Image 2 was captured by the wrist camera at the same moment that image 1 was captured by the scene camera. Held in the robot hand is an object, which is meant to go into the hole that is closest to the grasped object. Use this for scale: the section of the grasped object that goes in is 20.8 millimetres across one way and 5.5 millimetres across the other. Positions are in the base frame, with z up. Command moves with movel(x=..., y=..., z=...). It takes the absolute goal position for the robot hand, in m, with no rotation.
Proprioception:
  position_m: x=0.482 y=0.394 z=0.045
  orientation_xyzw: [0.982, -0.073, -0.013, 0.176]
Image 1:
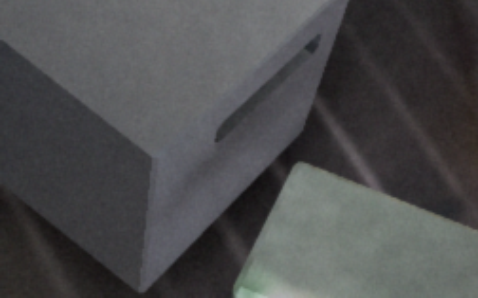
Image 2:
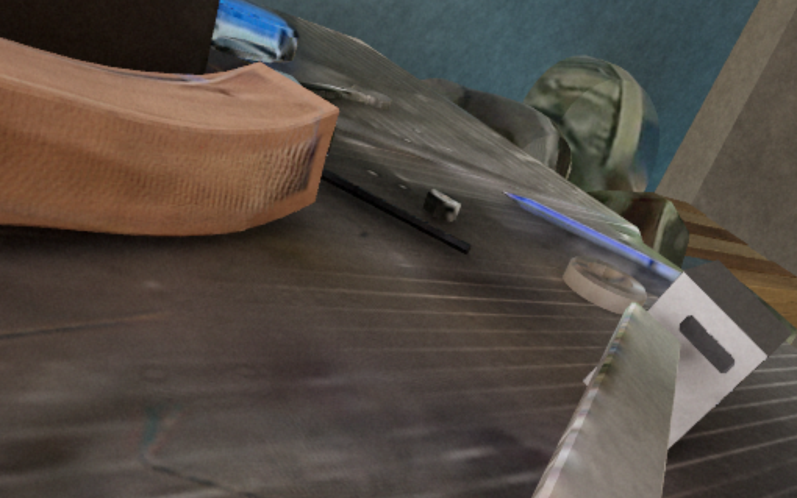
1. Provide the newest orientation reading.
[0.982, -0.073, -0.013, 0.176]

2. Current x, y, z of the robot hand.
x=0.482 y=0.394 z=0.045
